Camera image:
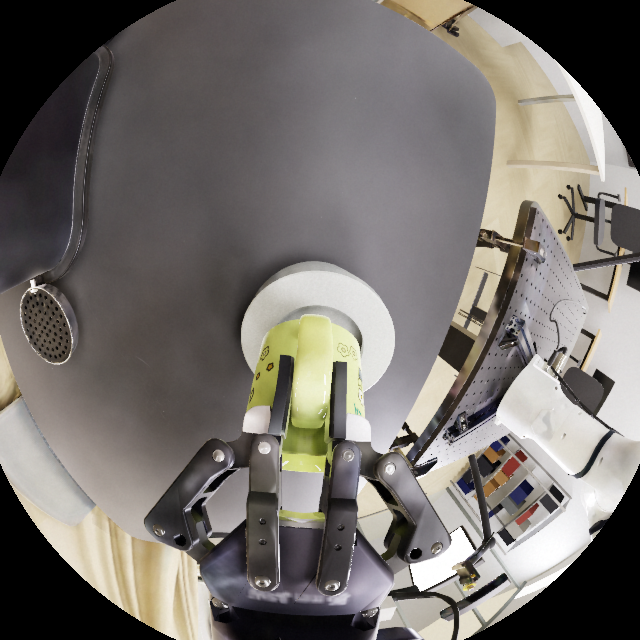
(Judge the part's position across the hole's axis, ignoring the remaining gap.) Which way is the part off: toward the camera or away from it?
Toward the camera, 8.3 mm.
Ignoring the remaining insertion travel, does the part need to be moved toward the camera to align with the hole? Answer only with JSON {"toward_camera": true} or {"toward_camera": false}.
{"toward_camera": false}
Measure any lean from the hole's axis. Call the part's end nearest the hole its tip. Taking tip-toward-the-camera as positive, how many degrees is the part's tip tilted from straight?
22 degrees
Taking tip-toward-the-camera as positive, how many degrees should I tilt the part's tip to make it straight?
-22 degrees
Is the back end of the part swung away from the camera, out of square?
Yes
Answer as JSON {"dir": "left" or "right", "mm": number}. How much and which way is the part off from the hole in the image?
{"dir": "left", "mm": 5.6}
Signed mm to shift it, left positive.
-5.6 mm
